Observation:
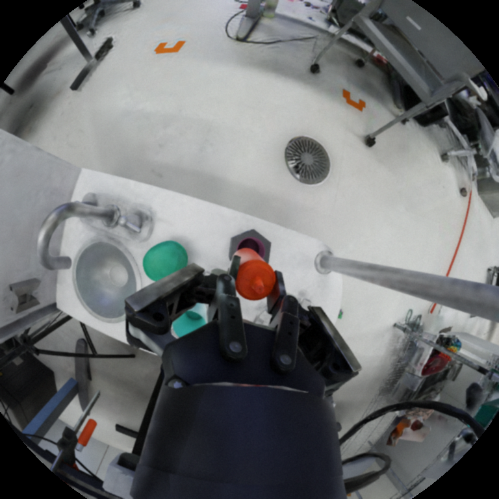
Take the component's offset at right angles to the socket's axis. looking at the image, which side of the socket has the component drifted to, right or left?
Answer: left
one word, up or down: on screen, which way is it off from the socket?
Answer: down
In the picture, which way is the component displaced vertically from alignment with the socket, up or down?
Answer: Down
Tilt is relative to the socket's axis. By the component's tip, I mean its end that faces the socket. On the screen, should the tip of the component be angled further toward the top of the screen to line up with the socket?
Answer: No
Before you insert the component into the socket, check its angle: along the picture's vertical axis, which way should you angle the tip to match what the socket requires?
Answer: Down
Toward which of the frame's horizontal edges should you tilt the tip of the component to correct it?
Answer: Toward the bottom edge
